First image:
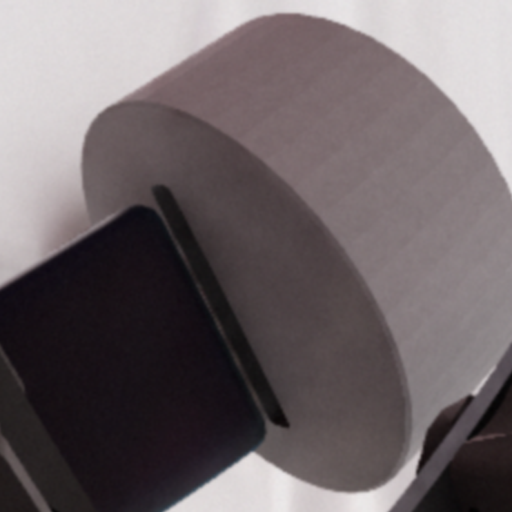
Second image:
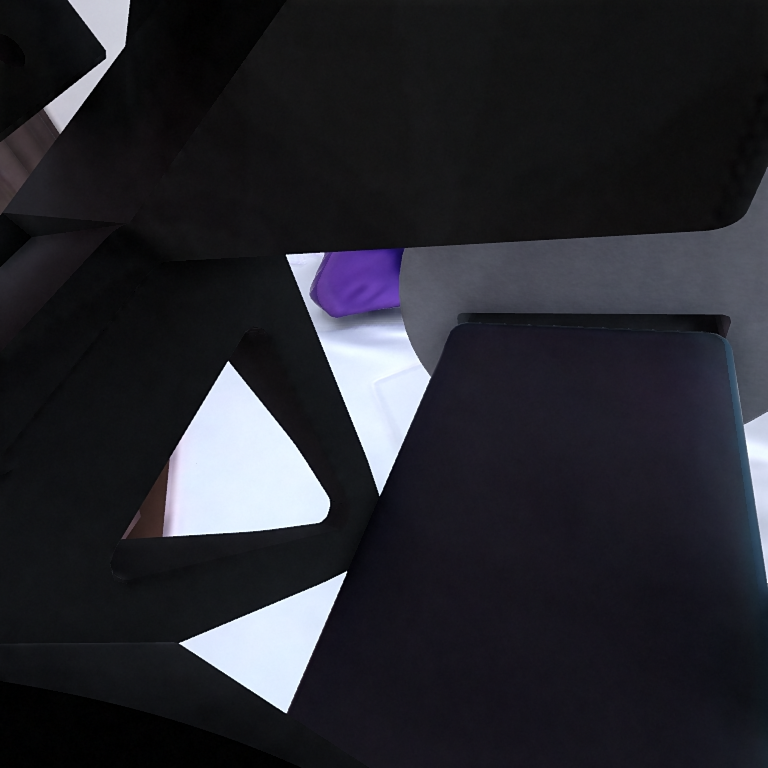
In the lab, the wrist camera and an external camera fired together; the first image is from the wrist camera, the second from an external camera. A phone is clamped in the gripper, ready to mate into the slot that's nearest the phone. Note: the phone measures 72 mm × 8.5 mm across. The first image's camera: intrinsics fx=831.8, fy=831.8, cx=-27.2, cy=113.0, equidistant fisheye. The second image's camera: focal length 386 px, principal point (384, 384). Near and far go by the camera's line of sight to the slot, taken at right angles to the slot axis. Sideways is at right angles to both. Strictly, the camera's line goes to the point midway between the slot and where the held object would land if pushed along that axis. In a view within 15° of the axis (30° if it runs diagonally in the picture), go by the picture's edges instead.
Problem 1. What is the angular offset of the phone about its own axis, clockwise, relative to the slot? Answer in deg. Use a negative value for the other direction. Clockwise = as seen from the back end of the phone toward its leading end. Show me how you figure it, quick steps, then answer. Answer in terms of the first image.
Across its leading end, its midline runs from (151, 202) to (265, 428)
Matched to the slot, that would run from (149, 202) to (266, 429)
So it's rolled about 2° clockwise
So: 2
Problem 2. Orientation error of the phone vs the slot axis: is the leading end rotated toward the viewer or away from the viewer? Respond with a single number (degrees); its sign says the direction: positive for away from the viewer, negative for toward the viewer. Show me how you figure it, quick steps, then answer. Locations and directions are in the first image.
If it were straight, the phone would be seen about 67° from end-on
It's seen about 74° from end-on
Its back end leans 74 - 67 = 7° away from the viewer, so its leading end points toward the viewer
So: -7
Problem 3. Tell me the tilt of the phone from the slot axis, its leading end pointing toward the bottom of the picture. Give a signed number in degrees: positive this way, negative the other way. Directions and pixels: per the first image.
3
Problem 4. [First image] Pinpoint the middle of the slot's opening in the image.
(224, 313)
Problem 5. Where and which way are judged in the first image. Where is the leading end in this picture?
(212, 322)
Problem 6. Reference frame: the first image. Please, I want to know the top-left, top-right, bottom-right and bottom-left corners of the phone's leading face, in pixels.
(145, 201), (157, 204), (272, 432), (257, 423)
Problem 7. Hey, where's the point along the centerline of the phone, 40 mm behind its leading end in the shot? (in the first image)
(74, 412)
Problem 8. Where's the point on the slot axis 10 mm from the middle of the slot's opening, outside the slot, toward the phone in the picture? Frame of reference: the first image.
(194, 336)
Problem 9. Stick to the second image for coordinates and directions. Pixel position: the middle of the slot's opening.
(572, 326)
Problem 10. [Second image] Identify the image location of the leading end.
(571, 334)
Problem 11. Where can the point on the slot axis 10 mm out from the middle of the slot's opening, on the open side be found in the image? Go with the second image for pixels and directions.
(569, 345)
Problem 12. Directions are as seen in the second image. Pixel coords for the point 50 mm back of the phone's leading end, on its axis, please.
(545, 482)
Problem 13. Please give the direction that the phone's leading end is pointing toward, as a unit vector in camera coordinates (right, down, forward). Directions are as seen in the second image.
[0.38, -0.75, 0.54]
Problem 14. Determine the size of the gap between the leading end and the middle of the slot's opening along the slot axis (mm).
3.9 mm
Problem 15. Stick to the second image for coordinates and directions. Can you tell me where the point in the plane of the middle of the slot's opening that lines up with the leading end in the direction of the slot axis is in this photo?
(572, 326)
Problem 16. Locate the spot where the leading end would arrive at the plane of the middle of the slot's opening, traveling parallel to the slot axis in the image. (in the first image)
(224, 313)
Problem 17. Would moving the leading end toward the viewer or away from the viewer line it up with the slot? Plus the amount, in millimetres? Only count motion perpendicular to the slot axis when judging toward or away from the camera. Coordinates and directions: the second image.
0.0 mm
